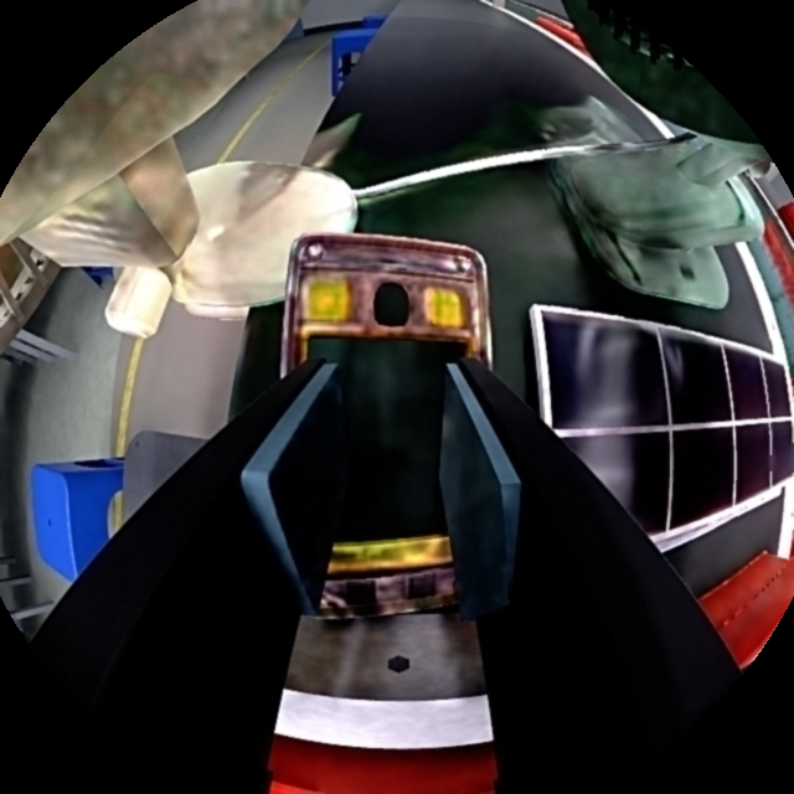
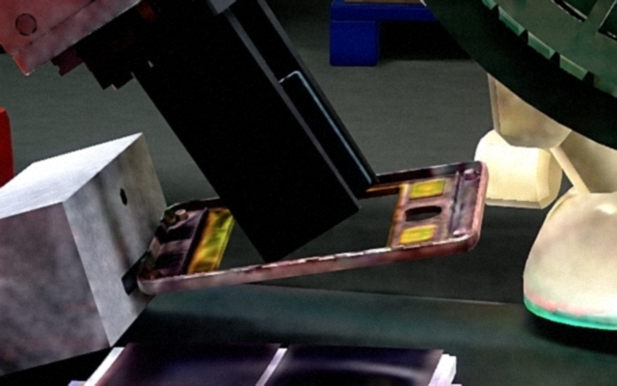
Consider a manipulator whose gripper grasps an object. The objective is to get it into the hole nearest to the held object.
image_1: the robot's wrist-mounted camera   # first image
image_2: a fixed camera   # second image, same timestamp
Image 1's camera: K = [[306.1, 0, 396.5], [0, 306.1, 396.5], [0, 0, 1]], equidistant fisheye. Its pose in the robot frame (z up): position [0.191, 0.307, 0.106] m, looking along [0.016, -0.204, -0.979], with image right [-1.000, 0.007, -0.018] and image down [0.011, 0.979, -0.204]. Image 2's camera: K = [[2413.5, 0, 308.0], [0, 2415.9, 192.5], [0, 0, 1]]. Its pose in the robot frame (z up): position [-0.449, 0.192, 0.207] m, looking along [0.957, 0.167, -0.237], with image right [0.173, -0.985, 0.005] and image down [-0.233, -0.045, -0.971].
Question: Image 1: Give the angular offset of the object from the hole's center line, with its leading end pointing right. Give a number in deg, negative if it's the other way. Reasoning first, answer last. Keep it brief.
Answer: Leading end at [392, 609]
50 mm back along its center line: [391, 426]
If it were straight, that would be at [388, 430]
The difference has a component of 3.3 px right
At about 4.65 px/mm, that's 3.3 / 4.65 = 0.7 mm
Its back end leans asin(0.7 / 50) = 1° that way, so its leading end points left
Answer: -1
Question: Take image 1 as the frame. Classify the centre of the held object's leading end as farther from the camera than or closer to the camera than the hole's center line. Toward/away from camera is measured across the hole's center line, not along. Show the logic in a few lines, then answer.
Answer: Image 1: leading end at [392, 609], hole at [399, 608]
Image 2: leading end at [152, 250], hole at [145, 264]
Let g be the gap along the axis, d the offset away from image 1's camera, and s the offset to the right in image 1
s ≈ -1.9 mm
In image 1 it looks -0.4 mm out along the axis: 0.7 g + 0.71 d + 0.01 s = -0.4
In image 2 it looks -3.4 mm across the axis (down is positive): 0.98 d + 0.22 s = -3.4
Solving: g = 2.5 mm, d = -3.0 mm
Answer: Closer
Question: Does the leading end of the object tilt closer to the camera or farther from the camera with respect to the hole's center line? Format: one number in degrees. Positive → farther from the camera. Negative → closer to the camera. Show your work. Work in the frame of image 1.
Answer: If it were straight, the object would be seen about 44° from end-on
It's seen about 51° from end-on
Its back end leans 51 - 44 = 7° farther from the camera, so its leading end points closer to the camera
Answer: -7
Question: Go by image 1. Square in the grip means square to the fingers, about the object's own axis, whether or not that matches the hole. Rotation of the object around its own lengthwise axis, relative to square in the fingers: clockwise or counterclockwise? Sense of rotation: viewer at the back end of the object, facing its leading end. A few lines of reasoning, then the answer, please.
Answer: Across its leading end, its midline runs from [307, 614] to [470, 595]
Square in the fingers, that would run from [309, 603] to [476, 605]
So it's rolled about 13° counterclockwise
Answer: Counterclockwise
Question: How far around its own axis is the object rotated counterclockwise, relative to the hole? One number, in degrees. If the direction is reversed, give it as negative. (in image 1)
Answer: 13
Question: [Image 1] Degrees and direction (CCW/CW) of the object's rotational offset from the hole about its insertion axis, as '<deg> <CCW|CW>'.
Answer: 13 CCW
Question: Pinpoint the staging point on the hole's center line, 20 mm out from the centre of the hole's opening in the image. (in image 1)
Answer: [399, 553]
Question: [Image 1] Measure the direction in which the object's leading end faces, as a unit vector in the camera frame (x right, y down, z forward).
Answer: [0.00, 1.00, -0.01]
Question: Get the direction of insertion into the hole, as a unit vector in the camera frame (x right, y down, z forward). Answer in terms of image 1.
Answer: [0.01, 0.99, 0.11]
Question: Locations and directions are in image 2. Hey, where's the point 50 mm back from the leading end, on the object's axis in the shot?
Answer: [323, 226]
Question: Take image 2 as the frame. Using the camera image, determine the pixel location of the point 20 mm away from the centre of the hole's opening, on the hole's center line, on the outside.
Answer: [211, 246]
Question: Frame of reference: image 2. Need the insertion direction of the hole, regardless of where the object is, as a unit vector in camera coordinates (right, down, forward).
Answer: [-0.94, 0.25, 0.23]
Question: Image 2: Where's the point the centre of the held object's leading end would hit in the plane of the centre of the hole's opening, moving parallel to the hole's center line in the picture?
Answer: [143, 252]
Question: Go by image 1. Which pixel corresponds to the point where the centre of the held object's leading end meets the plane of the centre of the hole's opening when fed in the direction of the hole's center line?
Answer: [392, 615]
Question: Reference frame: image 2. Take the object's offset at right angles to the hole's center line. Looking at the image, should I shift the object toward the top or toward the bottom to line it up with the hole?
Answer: Shift it toward the bottom of the image.
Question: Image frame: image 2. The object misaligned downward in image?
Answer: No
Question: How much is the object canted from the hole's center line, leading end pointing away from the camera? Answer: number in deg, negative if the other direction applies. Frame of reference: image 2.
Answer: -1
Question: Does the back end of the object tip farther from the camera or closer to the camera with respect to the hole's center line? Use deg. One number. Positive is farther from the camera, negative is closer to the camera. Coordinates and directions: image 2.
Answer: 1
